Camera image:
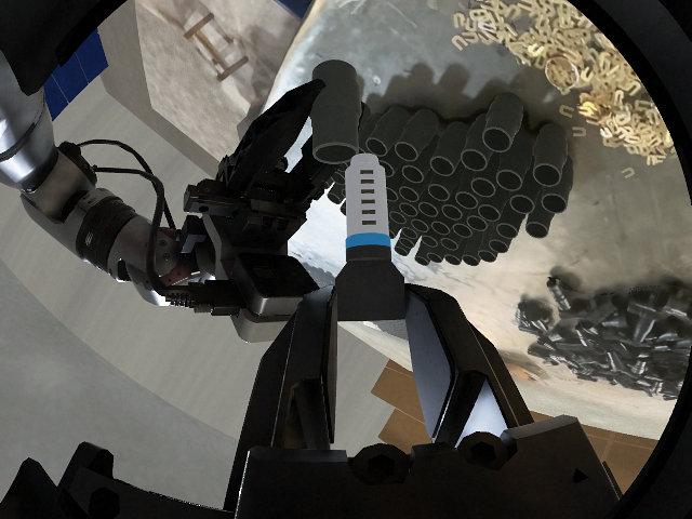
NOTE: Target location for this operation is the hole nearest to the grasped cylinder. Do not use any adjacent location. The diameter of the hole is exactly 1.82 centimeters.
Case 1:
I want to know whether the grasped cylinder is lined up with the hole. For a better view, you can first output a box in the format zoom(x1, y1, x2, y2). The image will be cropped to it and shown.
zoom(250, 0, 540, 290)
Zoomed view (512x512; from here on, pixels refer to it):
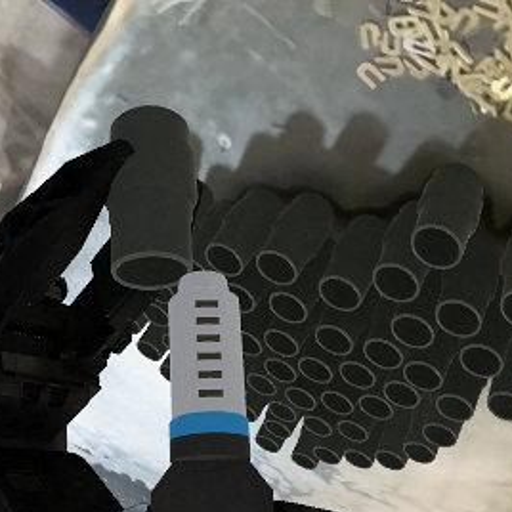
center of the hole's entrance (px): [151, 273]
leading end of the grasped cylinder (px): [202, 281]
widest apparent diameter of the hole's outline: 72 px
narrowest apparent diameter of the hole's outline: 33 px
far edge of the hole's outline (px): [153, 288]
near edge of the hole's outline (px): [149, 256]
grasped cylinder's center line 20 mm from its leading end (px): [207, 371]
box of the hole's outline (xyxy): [115, 256, 187, 289]
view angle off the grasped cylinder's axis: 62.3°
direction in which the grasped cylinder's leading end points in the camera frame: [-0.02, -0.99, 0.16]
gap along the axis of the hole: 13.8 mm
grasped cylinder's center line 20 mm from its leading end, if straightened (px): [207, 371]
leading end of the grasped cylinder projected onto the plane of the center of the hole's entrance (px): [199, 227]
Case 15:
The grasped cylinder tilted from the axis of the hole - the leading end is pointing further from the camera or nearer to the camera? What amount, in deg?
further, 1.2°
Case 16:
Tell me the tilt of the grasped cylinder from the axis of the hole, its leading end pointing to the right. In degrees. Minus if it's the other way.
0.4
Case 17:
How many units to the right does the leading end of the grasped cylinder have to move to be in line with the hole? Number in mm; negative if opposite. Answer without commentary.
-11.7
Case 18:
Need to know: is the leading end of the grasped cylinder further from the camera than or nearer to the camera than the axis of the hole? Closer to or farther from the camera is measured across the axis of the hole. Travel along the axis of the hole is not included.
nearer
